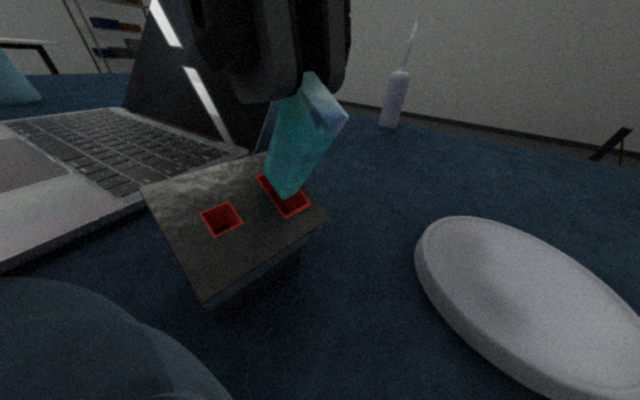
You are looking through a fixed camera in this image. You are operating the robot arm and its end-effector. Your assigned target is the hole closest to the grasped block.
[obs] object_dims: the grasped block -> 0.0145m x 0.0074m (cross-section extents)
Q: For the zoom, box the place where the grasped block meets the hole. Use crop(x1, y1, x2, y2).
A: crop(170, 20, 400, 250)
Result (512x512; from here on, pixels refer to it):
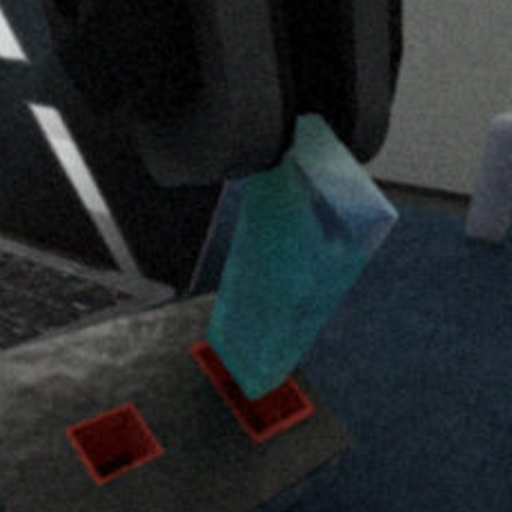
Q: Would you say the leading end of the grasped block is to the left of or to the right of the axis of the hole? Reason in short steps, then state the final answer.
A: Leading end at [244, 361], hole at [253, 379]
Gap along the axis ≈ 3.8 mm
Pushed straight in, it lands at [239, 373]
Its miss has a component of 15.0 px left
Scale that way ≈ 5.42 px/mm
Offset = 15.0 / 5.42 = 2.8 mm
Answer: Left
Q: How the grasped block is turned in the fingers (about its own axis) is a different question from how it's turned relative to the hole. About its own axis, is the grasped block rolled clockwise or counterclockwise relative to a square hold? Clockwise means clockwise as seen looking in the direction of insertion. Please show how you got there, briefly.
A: Across its leading end, its midline runs from [221, 330] to [267, 393]
Square in the fingers, that would run from [225, 328] to [263, 395]
So it's rolled about 6° counterclockwise
Answer: Counterclockwise
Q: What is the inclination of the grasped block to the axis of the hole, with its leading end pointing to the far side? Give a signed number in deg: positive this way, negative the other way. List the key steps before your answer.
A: If it were straight, the grasped block would be seen about 37° from end-on
It's seen about 30° from end-on
Its rear end leans 37 - 30 = 7° to the near side, so its leading end points to the far side
Answer: +7
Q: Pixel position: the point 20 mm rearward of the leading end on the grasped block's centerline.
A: [274, 297]
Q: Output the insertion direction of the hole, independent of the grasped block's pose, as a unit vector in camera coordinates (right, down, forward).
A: [-0.38, 0.49, 0.79]
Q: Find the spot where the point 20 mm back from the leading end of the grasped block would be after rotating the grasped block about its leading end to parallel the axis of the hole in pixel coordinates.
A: [274, 284]
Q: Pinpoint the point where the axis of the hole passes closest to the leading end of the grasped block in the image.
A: [258, 368]
